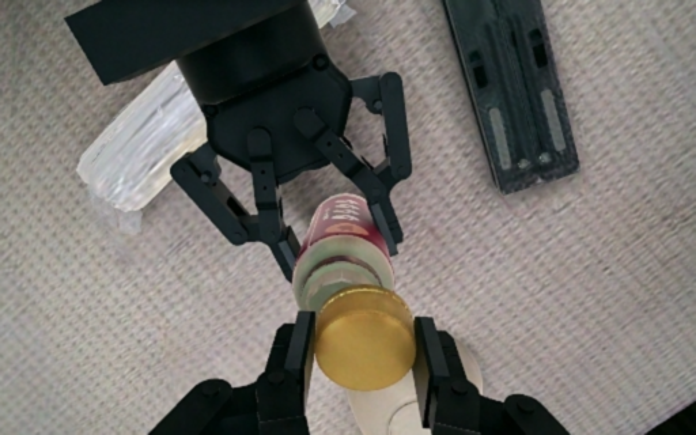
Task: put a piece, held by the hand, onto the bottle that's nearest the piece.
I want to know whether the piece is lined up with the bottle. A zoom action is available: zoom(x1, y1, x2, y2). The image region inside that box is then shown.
zoom(260, 180, 490, 410)
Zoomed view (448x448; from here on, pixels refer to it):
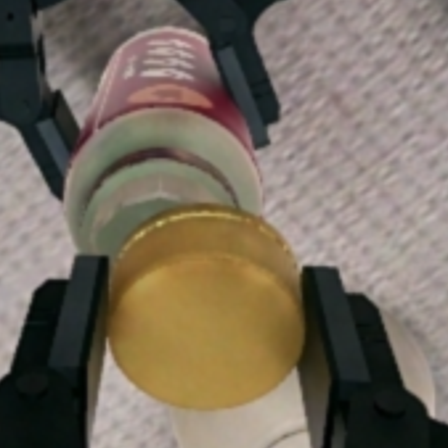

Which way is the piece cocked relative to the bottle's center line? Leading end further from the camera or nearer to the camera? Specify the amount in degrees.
12° nearer

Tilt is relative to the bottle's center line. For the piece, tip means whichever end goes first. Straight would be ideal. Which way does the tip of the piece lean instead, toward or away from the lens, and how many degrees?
Toward the lens, 12°

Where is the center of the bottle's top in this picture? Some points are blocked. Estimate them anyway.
(160, 264)

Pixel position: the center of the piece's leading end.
(205, 281)

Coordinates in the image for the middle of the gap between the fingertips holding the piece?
(203, 314)

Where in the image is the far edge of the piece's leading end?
(205, 354)

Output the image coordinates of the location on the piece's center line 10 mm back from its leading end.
(205, 312)

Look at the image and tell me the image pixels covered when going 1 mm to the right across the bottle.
4.5

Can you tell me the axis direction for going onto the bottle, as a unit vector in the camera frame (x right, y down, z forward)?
[0.01, -0.23, 0.97]

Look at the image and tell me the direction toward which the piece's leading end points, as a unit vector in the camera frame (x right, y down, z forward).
[0.03, -0.42, 0.91]

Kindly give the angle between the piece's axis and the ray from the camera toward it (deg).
38

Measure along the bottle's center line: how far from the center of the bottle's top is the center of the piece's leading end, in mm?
8.5 mm

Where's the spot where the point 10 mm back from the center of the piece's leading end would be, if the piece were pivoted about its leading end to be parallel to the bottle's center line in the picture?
(206, 303)

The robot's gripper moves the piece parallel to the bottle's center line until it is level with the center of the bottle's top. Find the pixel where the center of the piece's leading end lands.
(204, 264)

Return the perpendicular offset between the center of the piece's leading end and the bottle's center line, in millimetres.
9.7
